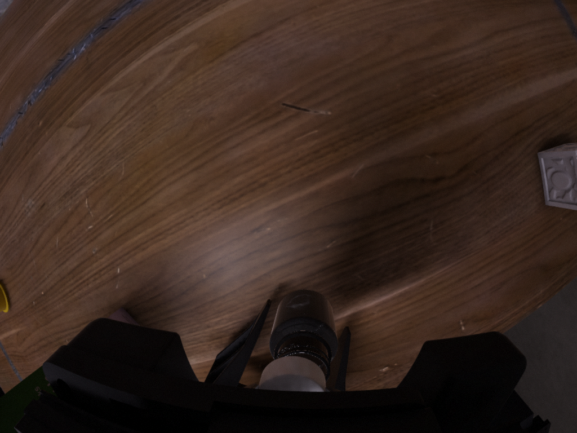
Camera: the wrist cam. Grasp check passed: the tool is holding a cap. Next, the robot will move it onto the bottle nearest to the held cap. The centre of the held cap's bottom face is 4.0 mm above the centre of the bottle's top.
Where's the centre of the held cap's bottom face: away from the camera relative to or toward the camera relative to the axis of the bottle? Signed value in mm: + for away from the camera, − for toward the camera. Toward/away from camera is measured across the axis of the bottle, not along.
3.9
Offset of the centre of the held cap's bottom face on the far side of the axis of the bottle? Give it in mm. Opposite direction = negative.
3.9
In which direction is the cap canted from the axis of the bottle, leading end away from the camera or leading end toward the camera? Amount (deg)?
Away, 6°
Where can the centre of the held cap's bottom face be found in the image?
[293, 382]
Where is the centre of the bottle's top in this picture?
[301, 373]
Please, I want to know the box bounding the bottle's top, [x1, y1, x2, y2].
[273, 351, 330, 392]
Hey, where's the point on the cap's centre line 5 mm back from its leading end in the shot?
[292, 387]
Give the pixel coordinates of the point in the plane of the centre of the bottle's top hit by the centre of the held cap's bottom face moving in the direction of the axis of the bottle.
[293, 377]
